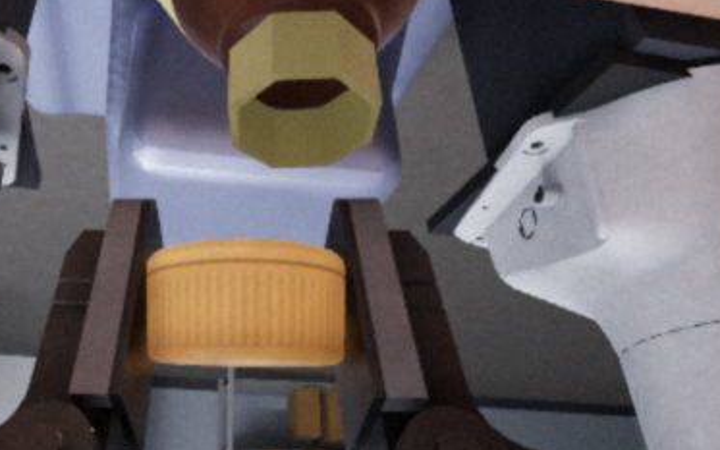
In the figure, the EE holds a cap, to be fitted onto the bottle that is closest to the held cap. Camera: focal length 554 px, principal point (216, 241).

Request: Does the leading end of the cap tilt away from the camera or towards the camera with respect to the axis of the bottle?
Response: towards
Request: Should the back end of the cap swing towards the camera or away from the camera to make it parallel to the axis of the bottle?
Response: towards
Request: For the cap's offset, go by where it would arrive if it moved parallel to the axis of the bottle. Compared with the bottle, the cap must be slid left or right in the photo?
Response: Right
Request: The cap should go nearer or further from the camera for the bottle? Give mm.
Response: Nearer, 6.8 mm.
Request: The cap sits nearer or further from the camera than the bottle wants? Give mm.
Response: Further, 6.8 mm.
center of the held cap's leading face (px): (244, 261)
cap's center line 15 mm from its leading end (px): (244, 354)
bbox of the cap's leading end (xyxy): [146, 235, 343, 279]
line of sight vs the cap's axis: 77°
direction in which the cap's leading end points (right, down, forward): [0.02, -0.97, 0.25]
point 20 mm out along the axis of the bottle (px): (307, 229)
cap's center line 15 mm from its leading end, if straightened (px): (244, 350)
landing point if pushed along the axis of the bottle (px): (245, 152)
